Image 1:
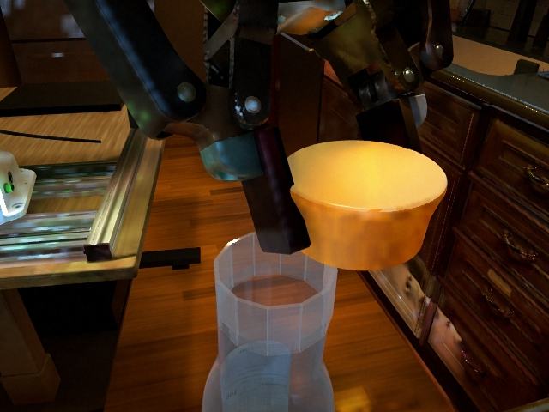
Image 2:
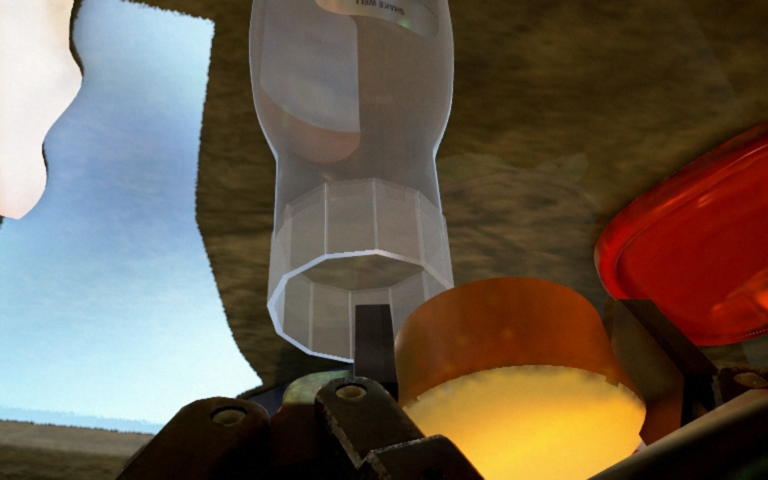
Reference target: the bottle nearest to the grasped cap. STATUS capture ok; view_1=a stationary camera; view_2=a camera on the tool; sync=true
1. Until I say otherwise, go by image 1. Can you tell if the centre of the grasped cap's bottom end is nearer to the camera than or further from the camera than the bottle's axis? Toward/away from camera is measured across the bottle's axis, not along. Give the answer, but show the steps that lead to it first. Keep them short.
Image 1: leading end at [354, 231], bottle at [274, 264]
Image 2: leading end at [497, 344], bottle at [363, 310]
Let g be the gap along the axis, d the offset away from image 1's camera, and s the offset to the right in image 1
s ≈ 25.9 mm
In image 1 it looks 11.8 mm out along the axis: 0.78 g + 0.63 d - 0.07 s = 11.8
In image 2 it looks 8.5 mm out along the axis: 0.81 g - 0.45 d + 0.38 s = 8.5
Solving: g = 6.1 mm, d = 14.0 mm
Answer: further
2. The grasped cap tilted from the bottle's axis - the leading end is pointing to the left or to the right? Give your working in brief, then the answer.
Leading end at [354, 231]
20 mm back along its center line: [358, 178]
If it were straight, that would be at [361, 179]
The difference has a component of 2.4 px to the left
At about 3.14 px/mm, that's 2.4 / 3.14 = 0.8 mm
Its rear end leans asin(0.8 / 20) = 2° that way, so its leading end points to the right
Answer: right
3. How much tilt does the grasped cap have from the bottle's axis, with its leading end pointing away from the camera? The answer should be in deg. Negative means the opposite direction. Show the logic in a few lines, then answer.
Leading end at [354, 231]
20 mm back along its center line: [358, 178]
If it were straight, that would be at [361, 179]
The difference has a component of 0.9 px further from the camera
At about 1.44 px/mm, that's 0.9 / 1.44 = 0.6 mm
Its rear end leans asin(0.6 / 20) = 2° that way, so its leading end points nearer to the camera
Answer: -2
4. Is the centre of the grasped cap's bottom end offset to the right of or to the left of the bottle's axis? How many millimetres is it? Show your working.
Leading end at [354, 231], bottle at [274, 264]
Gap along the axis ≈ 6.3 mm
Pushed straight on, it lands at [352, 245]
Its miss has a component of 76.0 px to the right
Scale that way ≈ 2.93 px/mm
Offset = 76.0 / 2.93 = 25.9 mm
Answer: right, 25.9 mm
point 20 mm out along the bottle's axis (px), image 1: [275, 213]
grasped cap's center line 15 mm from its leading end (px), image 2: [507, 404]
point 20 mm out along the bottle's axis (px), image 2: [365, 391]
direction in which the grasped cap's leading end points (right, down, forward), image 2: [-0.03, -0.72, 0.70]
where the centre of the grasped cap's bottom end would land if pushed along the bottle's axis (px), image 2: [493, 321]
